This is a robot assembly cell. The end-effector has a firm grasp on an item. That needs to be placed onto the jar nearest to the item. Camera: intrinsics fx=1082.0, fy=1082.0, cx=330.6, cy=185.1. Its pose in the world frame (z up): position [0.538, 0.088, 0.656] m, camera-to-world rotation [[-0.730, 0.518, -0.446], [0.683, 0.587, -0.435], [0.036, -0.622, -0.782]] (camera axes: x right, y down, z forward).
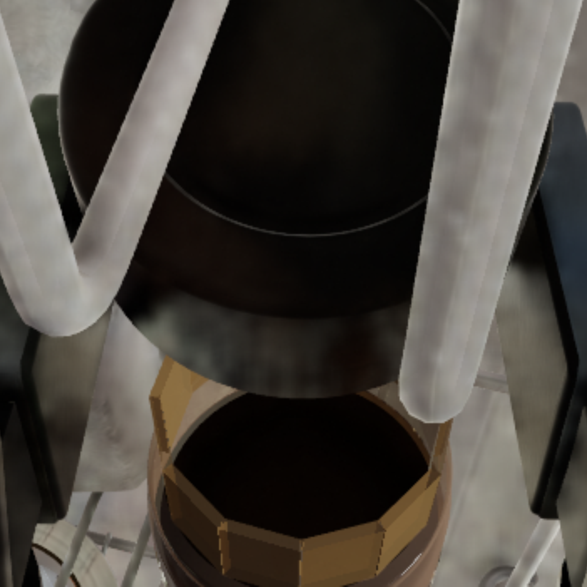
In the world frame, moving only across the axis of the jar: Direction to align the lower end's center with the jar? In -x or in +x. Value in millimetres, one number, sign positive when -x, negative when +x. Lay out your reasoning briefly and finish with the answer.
Move right ≈ 0.4 mm, along [-0.72, 0.69, 0.00]
Move away from the camera ≈ -4.7 mm, along [-0.69, -0.72, 0.00]
x: 0.4 × -0.72 + -4.7 × -0.69 = 3.0 mm
Answer: -3.0
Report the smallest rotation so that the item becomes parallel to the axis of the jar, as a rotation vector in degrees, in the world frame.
[6, -5, 0]
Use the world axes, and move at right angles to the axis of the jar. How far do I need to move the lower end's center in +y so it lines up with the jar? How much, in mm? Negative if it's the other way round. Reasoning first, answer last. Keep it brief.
Move right ≈ 0.4 mm, along [-0.72, 0.69, 0.00]
Move away from the camera ≈ -4.7 mm, along [-0.69, -0.72, 0.00]
y: 0.4 × 0.69 + -4.7 × -0.72 = 3.7 mm
Answer: 3.7
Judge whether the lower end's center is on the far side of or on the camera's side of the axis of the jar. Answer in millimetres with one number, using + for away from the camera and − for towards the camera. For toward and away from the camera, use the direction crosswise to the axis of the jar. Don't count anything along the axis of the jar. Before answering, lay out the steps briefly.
Lower end at (306, 191), jar at (302, 399)
Gap along the axis ≈ 36.6 mm
Pushed straight on, it lands at (300, 366)
Its miss has a component of 32.9 px away from the camera
Scale that way ≈ 7.02 px/mm
Offset = 32.9 / 7.02 = 4.7 mm
Answer: 4.7
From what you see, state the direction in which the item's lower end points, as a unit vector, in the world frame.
[-0.09, -0.11, -0.99]
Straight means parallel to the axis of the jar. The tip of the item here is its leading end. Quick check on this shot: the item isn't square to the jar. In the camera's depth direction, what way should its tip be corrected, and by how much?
Toward the camera, 8°
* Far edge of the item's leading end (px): (311, 20)
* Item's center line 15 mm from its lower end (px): (309, 107)
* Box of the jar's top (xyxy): [151, 273, 454, 547]
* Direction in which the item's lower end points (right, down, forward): [-0.04, 0.51, 0.86]
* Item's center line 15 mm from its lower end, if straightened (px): (308, 90)
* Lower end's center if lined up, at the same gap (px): (308, 228)
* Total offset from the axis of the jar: 4.7 mm
